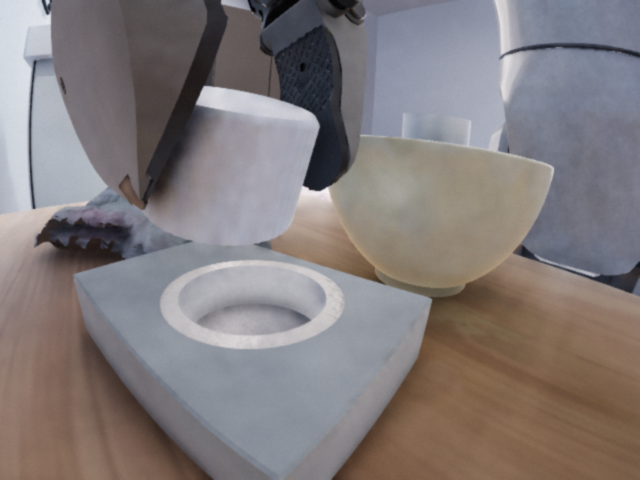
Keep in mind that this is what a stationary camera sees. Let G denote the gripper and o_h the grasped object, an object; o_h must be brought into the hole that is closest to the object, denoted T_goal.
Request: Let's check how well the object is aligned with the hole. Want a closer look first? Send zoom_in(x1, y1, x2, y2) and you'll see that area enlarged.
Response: zoom_in(0, 30, 380, 410)
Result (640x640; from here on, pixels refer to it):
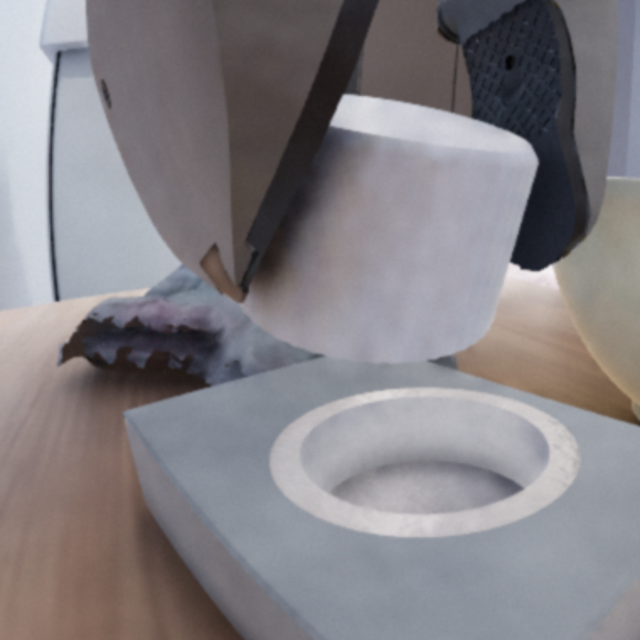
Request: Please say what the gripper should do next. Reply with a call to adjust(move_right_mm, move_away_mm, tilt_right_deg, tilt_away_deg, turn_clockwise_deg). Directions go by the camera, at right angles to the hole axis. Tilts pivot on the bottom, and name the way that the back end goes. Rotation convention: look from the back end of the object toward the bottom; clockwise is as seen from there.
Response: adjust(8.3, 3.7, -9, 16, 0)
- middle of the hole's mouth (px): x=424, y=443
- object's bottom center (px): x=366, y=287
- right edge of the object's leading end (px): x=492, y=304
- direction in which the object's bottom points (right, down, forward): [-0.28, 0.83, 0.48]
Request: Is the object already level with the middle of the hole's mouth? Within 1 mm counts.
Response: no
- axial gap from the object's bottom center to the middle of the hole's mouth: 26.0 mm
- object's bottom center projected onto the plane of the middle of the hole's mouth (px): x=373, y=455
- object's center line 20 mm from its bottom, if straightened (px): x=369, y=142
